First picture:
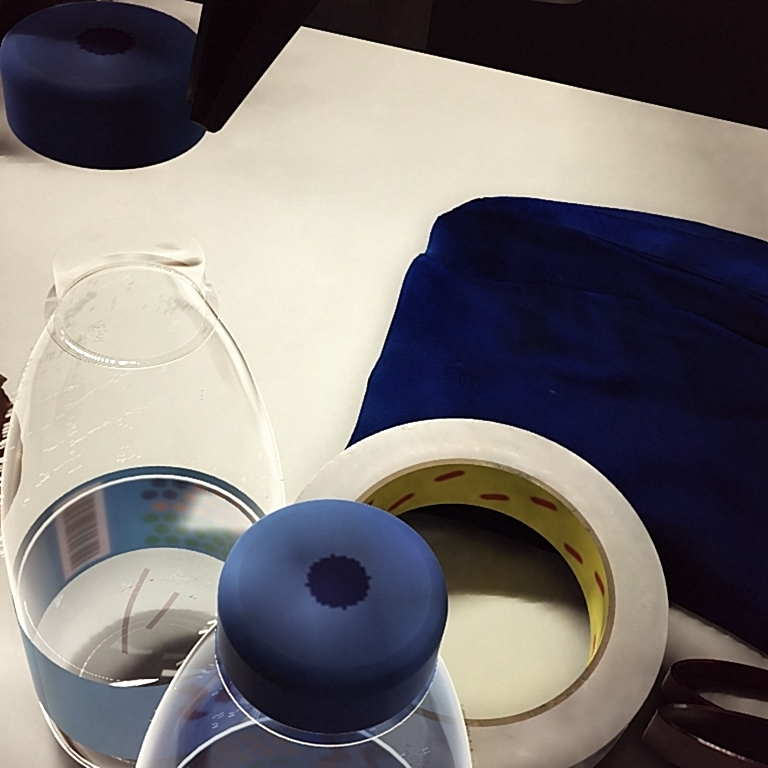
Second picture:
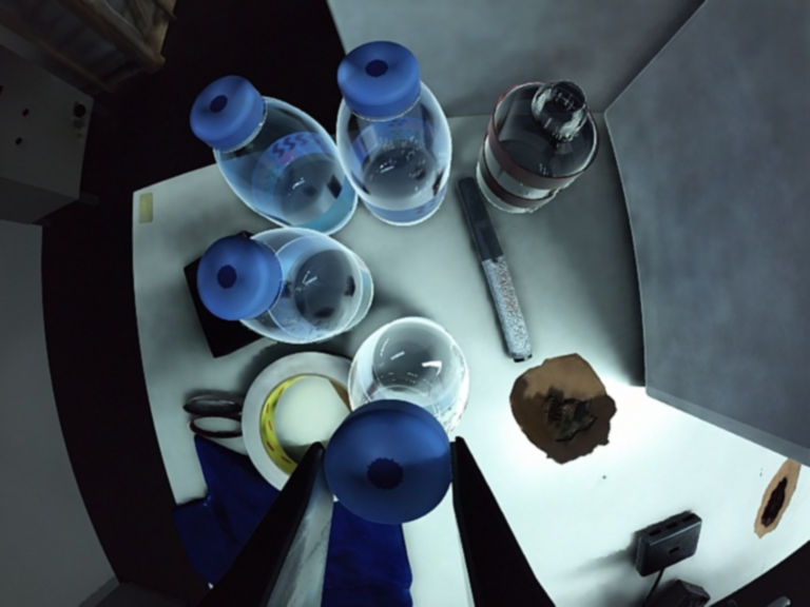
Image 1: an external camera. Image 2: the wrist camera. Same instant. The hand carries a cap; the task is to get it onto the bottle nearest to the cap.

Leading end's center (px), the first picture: [110, 115]
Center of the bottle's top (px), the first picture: [132, 305]
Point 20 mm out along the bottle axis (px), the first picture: [127, 218]
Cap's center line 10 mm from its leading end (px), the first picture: [107, 58]
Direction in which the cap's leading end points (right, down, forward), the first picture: [-0.13, 0.70, 0.70]
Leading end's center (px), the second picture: [392, 454]
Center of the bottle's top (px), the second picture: [400, 415]
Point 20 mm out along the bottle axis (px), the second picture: [395, 433]
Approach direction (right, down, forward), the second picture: [0.06, 0.00, 1.00]
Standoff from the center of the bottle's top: 41.0 mm
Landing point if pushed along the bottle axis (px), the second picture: [402, 411]
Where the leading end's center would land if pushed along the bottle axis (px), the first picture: [124, 308]
